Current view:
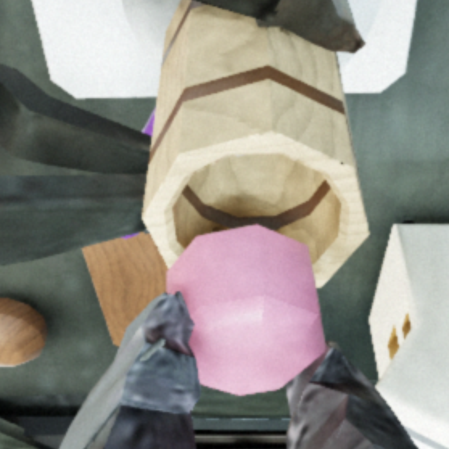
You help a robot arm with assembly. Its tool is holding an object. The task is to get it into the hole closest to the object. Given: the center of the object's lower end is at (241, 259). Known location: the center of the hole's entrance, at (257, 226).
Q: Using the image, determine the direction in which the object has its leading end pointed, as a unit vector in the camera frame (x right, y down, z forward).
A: [-0.06, -0.79, 0.62]
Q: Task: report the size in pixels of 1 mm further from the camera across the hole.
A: 3.7
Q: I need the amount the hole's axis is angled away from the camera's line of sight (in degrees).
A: 42.5
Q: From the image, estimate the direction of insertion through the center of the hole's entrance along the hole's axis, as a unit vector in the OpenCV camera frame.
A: [0.01, -0.75, 0.67]
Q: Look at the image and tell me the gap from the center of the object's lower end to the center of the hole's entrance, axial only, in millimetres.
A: 6
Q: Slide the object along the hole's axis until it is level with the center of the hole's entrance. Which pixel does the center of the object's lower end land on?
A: (241, 239)
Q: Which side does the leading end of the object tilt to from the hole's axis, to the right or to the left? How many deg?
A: 3.5° left
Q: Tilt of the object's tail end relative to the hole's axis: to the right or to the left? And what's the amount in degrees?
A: 3.5° right
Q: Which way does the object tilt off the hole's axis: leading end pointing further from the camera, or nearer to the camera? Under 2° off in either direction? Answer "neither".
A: Nearer
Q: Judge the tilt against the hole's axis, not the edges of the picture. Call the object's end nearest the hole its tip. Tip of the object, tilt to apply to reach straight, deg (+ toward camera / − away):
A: -3.7°
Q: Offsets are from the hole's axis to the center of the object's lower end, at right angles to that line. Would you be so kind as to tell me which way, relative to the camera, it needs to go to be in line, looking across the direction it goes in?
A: Toward the camera
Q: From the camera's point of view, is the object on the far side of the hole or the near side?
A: The far side
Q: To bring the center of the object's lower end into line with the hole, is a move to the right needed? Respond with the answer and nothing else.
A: Yes
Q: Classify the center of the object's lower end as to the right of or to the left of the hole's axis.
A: Left
